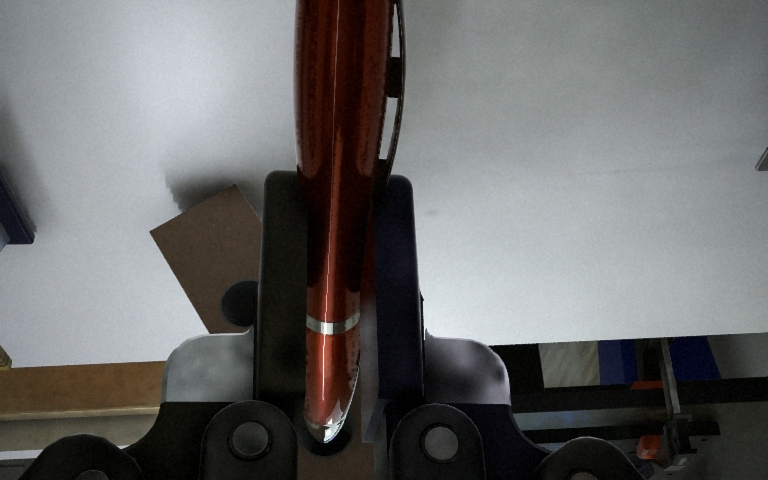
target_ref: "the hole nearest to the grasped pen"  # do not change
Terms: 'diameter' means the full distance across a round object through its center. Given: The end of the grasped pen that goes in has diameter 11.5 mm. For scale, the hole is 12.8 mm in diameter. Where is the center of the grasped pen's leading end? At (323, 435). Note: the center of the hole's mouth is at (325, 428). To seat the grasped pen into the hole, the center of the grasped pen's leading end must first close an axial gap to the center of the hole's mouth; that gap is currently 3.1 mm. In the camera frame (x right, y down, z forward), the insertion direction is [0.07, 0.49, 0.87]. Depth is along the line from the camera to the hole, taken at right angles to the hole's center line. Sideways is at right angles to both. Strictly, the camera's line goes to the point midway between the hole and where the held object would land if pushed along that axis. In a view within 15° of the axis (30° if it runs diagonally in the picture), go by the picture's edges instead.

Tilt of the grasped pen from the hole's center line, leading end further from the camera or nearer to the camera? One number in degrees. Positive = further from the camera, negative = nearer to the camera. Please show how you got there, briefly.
Leading end at (323, 435)
50 mm back along its center line: (327, 315)
If it were straight, that would be at (289, 351)
The difference has a component of 20.7 px further from the camera
At about 5.05 px/mm, that's 20.7 / 5.05 = 4.1 mm
Its back end leans asin(4.1 / 50) = 5° that way, so its leading end points nearer to the camera
Answer: -5

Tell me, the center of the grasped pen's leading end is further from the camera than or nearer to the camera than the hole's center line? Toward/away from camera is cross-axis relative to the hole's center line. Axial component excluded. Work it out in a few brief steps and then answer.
Leading end at (323, 435), hole at (325, 428)
Gap along the axis ≈ 3.1 mm
Pushed straight in, it lands at (325, 439)
Its miss has a component of 10.1 px nearer to the camera
Scale that way ≈ 4.19 px/mm
Offset = 10.1 / 4.19 = 2.4 mm
Answer: nearer
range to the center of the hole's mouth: 21.4 cm
